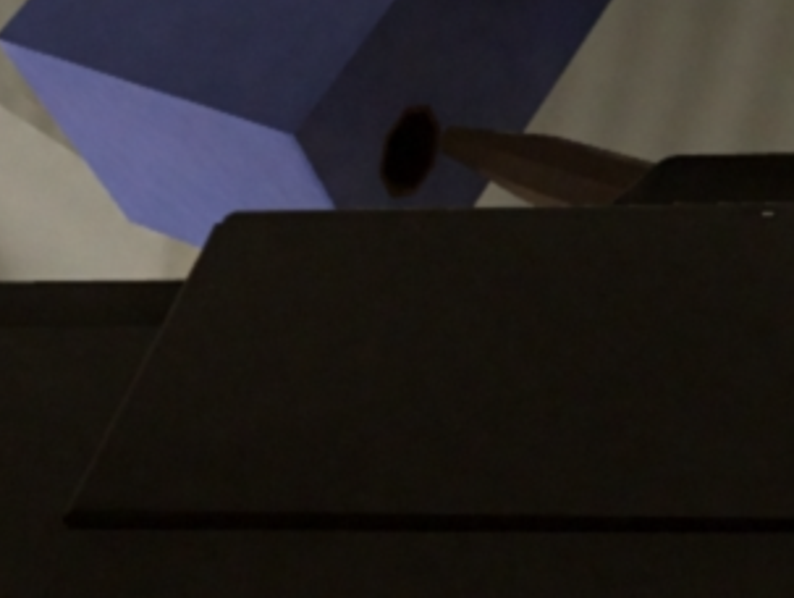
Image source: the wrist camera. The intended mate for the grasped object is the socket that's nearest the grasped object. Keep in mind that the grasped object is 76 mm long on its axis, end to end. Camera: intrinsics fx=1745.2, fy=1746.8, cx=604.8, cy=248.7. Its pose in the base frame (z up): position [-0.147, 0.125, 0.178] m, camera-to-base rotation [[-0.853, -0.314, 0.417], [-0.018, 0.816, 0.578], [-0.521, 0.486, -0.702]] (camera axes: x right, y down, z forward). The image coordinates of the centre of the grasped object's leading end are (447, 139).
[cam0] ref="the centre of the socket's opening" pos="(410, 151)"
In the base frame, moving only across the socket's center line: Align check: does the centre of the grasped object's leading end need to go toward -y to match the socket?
No
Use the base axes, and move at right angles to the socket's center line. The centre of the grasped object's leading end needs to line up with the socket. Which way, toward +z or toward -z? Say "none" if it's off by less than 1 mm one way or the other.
none
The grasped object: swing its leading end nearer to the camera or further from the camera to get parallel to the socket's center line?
Nearer
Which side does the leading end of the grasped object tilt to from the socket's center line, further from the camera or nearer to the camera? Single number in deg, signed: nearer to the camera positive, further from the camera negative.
-6.4
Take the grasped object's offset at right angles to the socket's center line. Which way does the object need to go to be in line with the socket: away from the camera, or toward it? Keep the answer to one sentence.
It needs to go away from the camera.
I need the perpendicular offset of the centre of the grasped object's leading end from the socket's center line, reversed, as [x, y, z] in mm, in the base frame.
[-0.1, 3.1, -0.3]
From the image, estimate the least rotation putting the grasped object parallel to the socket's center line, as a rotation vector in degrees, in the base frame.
[0, -5, -4]
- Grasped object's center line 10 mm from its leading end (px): (525, 164)
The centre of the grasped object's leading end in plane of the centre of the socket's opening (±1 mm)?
No
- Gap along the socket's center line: 5.1 mm
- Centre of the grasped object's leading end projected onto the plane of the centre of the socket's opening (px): (406, 126)
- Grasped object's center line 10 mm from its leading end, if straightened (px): (531, 165)
